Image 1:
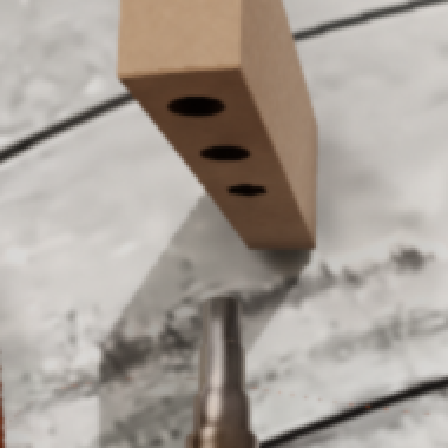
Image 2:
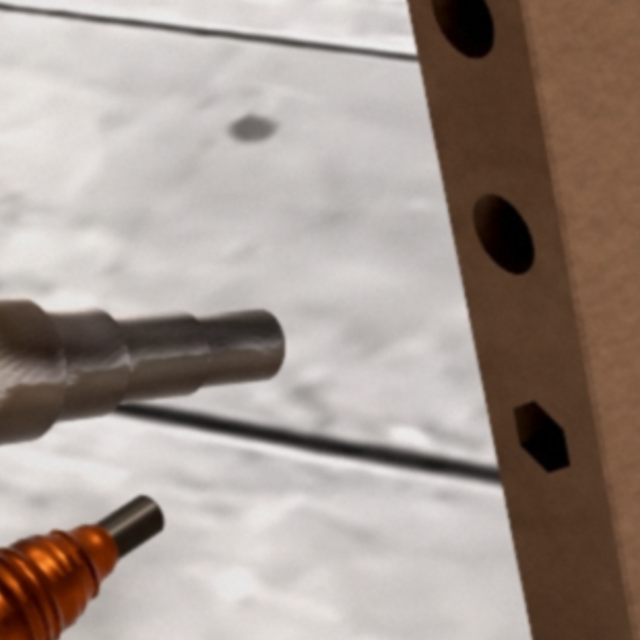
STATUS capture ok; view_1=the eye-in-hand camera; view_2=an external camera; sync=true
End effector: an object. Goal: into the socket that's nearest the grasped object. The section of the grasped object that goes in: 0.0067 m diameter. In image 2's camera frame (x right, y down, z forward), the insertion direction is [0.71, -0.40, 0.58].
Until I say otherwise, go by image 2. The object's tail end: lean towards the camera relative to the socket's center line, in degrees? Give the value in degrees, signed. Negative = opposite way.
18
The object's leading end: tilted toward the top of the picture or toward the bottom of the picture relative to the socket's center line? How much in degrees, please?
17 degrees down
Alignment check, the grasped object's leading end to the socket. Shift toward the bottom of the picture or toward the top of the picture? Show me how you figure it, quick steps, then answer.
Leading end at [266, 344], socket at [503, 234]
Gap along the axis ≈ 26.1 mm
Pushed straight in, it lands at [502, 209]
Its miss has a component of 21.5 px toward the top of the picture
Scale that way ≈ 11.66 px/mm
Offset = 21.5 / 11.66 = 1.8 mm
=> down
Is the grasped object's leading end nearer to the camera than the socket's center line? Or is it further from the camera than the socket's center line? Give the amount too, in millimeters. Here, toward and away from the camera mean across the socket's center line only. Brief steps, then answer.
Image 2: leading end at [266, 344], socket at [503, 234]
Image 1: leading end at [222, 303], socket at [225, 153]
Let g be the gap along the axis, d the offset away from image 2's camera, and s the offset downward in image 2
s ≈ -1.8 mm
In image 2 it looks 20.8 mm out along the axis: 0.83 g + 0.55 d = 20.8
In image 1 it looks 0.0 mm across the axis (right is positive): -0.73 d + 0.68 s = 0.0
Solving: g = 26.2 mm, d = -1.7 mm
=> 1.7 mm nearer
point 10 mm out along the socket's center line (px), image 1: [223, 210]
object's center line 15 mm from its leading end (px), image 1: [221, 385]
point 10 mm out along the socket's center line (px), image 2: [417, 284]
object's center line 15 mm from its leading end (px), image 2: [121, 359]
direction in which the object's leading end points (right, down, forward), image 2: [0.65, -0.02, 0.76]
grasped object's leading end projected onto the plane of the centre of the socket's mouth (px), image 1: [225, 148]
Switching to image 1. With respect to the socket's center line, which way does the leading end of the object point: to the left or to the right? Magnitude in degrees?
1 degree left
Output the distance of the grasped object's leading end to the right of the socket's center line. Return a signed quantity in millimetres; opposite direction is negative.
0.0
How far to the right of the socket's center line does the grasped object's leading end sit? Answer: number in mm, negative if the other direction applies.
0.0
